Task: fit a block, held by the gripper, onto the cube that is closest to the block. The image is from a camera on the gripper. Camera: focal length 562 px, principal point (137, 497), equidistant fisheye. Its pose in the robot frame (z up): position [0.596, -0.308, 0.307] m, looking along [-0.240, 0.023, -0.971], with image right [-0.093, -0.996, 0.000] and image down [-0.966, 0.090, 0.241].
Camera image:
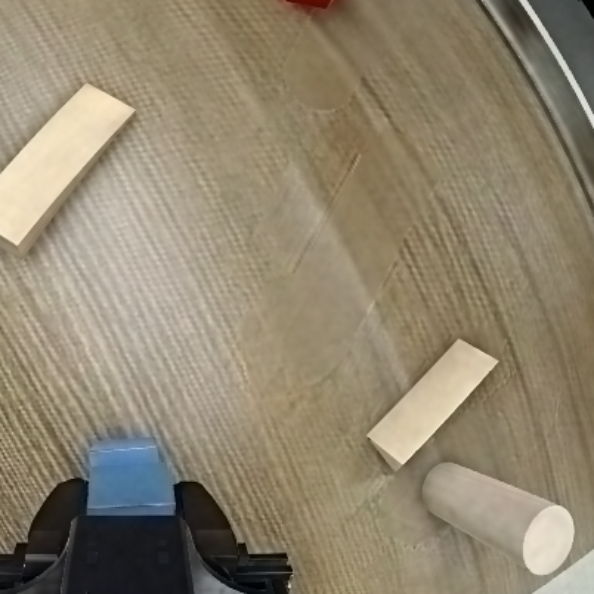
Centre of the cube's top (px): (126, 483)
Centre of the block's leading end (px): (132, 496)
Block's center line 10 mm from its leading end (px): (132, 510)
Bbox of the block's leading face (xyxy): [90, 461, 171, 529]
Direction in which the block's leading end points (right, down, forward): [-0.01, -0.51, 0.86]
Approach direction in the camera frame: [0.00, -0.24, 0.97]
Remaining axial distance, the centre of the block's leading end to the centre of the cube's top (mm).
Unclear from nearly end-on: about 1 to 26 mm. A side view would settle it.
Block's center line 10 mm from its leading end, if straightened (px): (131, 503)
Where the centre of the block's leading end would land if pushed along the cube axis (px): (132, 484)
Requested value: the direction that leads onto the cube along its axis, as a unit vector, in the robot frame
[0.00, 0.00, -1.00]
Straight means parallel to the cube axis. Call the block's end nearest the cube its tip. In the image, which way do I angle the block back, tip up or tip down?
Tip down
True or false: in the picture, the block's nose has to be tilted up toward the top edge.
False
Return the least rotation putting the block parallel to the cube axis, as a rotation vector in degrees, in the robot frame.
[1, 17, 0]
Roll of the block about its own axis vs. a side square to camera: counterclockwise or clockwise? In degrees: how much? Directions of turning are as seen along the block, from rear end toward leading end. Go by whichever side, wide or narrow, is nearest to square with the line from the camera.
3° counterclockwise
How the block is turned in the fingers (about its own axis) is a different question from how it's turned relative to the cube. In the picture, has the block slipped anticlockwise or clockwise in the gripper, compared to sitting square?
anticlockwise
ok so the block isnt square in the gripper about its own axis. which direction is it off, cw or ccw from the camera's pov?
ccw
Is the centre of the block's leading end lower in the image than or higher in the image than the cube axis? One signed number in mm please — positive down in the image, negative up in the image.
0.5
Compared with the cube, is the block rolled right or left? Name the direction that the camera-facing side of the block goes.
Right
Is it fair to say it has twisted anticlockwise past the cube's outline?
No
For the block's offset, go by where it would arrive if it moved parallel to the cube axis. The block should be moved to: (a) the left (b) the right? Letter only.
a
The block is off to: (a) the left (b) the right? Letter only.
b
